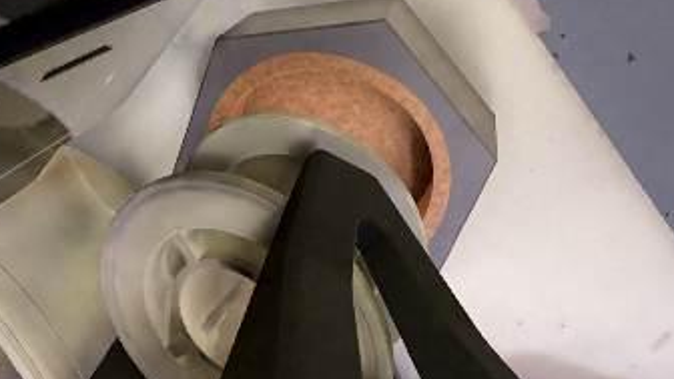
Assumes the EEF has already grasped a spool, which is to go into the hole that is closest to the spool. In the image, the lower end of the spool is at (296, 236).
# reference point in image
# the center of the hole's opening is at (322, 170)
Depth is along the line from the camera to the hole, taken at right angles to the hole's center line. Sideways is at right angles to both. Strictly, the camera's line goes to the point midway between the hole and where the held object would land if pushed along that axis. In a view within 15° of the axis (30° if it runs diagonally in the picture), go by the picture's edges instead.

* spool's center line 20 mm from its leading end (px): (253, 287)
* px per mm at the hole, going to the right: 3.7
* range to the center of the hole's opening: 18.9 cm
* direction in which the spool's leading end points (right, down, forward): [0.42, -0.25, 0.87]
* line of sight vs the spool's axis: 38°
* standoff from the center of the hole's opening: 39 mm
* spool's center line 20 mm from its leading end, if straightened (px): (270, 291)
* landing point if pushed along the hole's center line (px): (331, 161)

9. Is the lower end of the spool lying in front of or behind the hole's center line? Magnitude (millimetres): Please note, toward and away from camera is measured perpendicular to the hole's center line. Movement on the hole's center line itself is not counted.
4 mm in front

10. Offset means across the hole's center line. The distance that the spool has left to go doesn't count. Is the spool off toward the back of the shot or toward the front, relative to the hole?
Toward the front

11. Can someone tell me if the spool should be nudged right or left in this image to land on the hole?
It should be nudged left.

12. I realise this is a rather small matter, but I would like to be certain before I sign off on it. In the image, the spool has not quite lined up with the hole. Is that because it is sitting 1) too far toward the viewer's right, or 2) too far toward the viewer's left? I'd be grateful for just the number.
1

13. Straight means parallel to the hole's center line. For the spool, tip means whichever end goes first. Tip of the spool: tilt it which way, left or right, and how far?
9° to the left

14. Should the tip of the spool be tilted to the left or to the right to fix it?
The tip should be tilted to the left.
